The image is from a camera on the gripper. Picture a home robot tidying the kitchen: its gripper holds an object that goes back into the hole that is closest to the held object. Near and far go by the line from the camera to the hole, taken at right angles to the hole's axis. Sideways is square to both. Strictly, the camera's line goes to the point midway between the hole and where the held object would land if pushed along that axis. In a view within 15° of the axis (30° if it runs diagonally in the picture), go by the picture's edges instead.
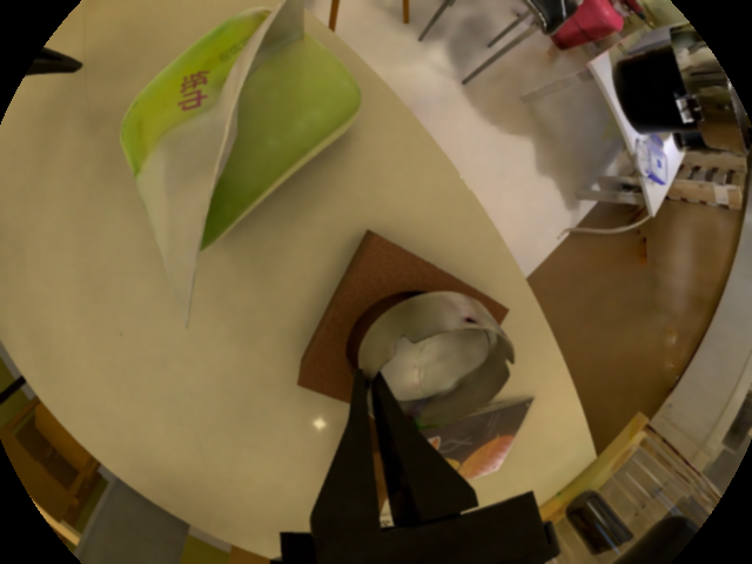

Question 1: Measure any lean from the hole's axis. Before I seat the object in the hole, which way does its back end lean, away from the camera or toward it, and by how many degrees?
Away from the camera, by 12 degrees.

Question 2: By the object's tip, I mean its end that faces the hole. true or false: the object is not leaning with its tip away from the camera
true

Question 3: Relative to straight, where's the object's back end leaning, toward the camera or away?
It's leaning away from the camera.

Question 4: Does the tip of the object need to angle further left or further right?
Further left

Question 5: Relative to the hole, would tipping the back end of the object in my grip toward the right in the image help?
Yes

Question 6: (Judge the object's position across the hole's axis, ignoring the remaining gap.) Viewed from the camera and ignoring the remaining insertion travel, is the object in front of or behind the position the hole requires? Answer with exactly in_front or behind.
in_front

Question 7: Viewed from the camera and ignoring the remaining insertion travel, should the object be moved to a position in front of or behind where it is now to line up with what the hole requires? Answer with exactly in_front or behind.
behind

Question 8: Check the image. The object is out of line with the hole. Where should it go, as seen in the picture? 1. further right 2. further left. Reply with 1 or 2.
2

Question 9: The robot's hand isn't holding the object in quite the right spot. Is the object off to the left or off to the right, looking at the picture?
It's off to the right.

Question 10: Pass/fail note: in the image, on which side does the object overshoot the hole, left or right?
Right
